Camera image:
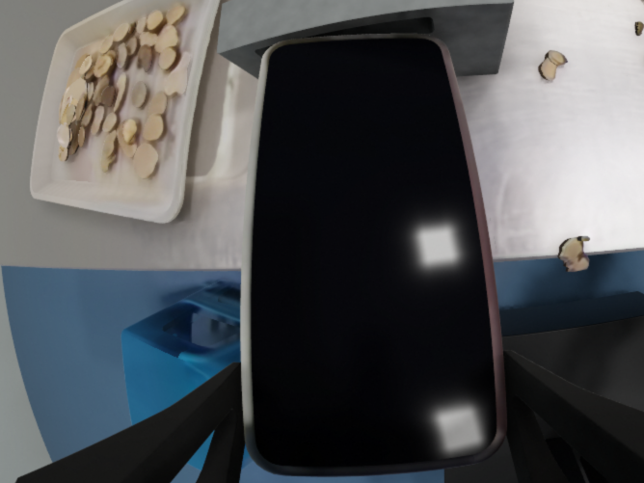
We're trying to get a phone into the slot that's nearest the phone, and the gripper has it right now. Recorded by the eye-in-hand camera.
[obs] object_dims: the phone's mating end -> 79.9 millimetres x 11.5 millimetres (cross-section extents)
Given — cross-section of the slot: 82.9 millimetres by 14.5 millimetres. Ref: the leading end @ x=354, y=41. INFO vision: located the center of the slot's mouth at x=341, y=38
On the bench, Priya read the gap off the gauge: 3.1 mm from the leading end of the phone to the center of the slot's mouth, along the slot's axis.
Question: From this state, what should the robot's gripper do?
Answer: Tilt the phone's tail end 19° away from the camera, pivoting on its leading end. Turn it 15° counterclockwise, as seen from its tail end. Move the phone 6.0 mm left and 1.7 mm away from the camera. Then push it straight in.

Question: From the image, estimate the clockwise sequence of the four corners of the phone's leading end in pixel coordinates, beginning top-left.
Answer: x=276, y=38, x=432, y=31, x=429, y=49, x=281, y=56

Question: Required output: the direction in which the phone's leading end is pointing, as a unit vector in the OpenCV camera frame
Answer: [-0.05, -0.95, 0.32]

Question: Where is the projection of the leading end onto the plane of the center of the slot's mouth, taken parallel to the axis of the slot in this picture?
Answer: x=354, y=35

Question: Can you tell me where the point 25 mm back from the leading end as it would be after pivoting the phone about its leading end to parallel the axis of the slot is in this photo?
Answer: x=357, y=92
